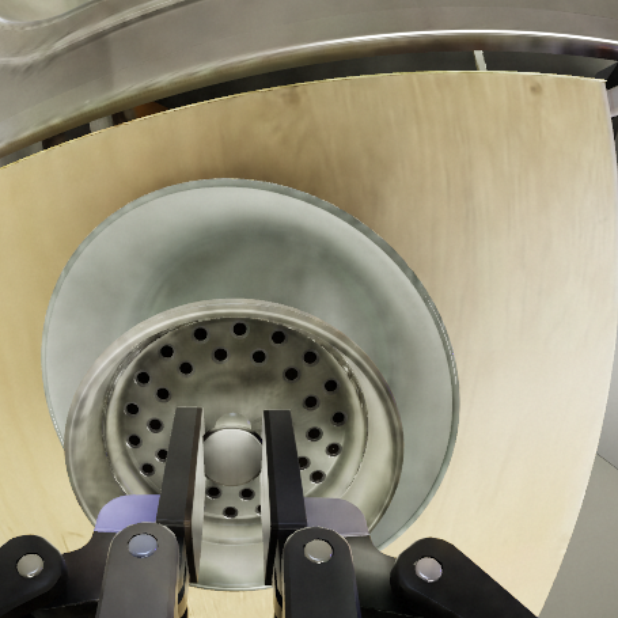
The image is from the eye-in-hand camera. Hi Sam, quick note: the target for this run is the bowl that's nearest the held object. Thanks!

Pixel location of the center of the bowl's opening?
(223, 419)
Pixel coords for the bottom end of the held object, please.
(234, 429)
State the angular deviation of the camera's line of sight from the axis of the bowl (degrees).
32.5°
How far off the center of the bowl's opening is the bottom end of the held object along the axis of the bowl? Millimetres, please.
41.4 mm
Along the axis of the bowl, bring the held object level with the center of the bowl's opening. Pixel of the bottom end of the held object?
(267, 375)
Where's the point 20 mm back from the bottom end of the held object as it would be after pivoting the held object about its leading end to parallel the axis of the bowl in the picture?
(211, 467)
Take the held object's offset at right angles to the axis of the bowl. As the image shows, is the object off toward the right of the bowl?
Yes
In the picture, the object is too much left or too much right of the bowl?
Too much right
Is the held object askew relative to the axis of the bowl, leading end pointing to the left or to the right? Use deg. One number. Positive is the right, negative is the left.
-15.6
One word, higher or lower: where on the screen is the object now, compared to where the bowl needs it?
higher
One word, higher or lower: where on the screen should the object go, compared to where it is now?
lower
